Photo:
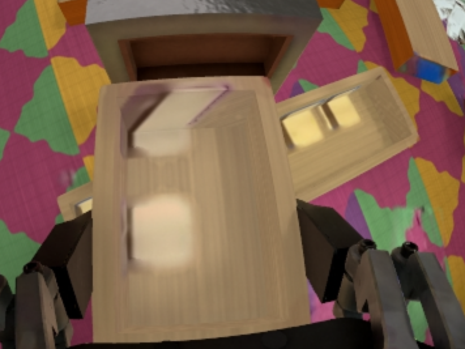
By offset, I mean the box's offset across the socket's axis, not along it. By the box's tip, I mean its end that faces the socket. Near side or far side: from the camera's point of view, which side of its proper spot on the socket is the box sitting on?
Near side
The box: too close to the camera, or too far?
Too close
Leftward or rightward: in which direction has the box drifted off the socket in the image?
Leftward
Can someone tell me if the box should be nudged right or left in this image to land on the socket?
It should be nudged right.
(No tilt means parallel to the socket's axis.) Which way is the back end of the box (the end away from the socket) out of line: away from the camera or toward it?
Toward it
